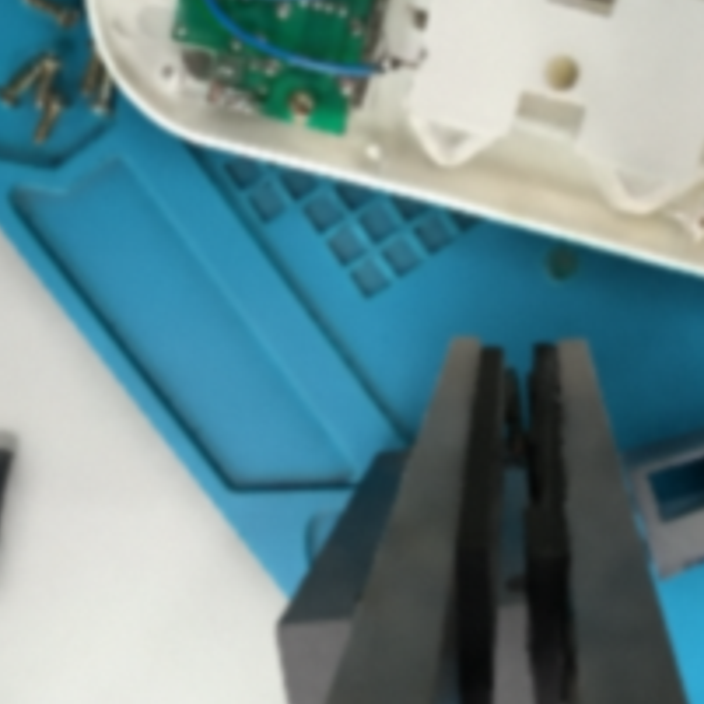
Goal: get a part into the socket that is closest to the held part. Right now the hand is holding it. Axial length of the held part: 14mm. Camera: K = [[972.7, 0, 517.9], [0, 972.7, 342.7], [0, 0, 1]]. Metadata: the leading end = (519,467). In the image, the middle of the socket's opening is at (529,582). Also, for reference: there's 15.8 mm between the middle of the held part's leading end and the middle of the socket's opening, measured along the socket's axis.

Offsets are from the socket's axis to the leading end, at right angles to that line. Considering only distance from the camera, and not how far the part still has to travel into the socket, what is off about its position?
It is too far from the camera
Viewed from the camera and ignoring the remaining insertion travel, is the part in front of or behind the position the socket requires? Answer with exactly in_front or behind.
behind
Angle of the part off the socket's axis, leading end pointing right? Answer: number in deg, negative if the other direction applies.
0
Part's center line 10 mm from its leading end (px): (511,396)
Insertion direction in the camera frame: [0.11, 0.98, 0.19]
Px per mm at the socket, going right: 7.3
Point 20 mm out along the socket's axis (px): (513,443)
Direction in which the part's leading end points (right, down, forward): [0.11, 0.98, 0.19]
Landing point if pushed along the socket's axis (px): (532,576)
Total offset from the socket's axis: 2.0 mm
